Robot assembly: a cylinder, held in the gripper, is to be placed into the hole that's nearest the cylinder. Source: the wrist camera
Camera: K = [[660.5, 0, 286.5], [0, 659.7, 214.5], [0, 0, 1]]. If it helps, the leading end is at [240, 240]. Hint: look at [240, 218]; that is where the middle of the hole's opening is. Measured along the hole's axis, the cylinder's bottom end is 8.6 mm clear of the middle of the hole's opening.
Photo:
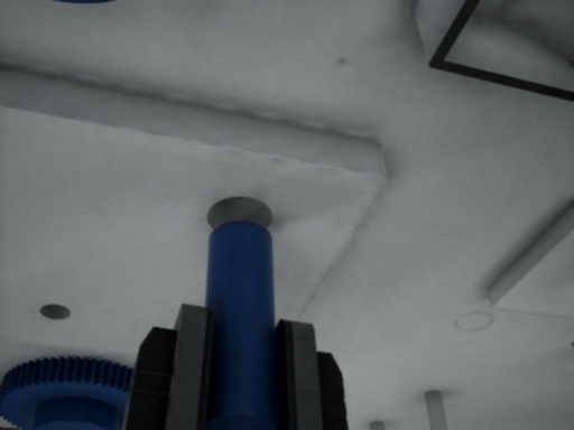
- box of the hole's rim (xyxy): [207, 197, 272, 237]
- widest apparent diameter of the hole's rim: 65 px
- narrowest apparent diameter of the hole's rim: 40 px
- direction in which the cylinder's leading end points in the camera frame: [-0.04, -0.73, 0.68]
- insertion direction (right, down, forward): [-0.04, -0.78, 0.63]
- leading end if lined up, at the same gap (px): [240, 244]
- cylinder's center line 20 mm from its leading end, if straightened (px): [240, 310]
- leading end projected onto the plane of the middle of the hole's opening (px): [240, 213]

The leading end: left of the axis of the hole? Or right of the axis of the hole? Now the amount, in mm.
0.2 mm right

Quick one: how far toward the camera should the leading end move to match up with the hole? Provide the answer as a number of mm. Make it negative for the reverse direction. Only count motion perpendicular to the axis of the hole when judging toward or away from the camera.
-1.8

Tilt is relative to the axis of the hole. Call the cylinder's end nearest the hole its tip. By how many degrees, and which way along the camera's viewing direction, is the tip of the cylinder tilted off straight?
4° away from the camera

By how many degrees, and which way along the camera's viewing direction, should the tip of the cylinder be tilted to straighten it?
4° toward the camera
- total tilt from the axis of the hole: 4°
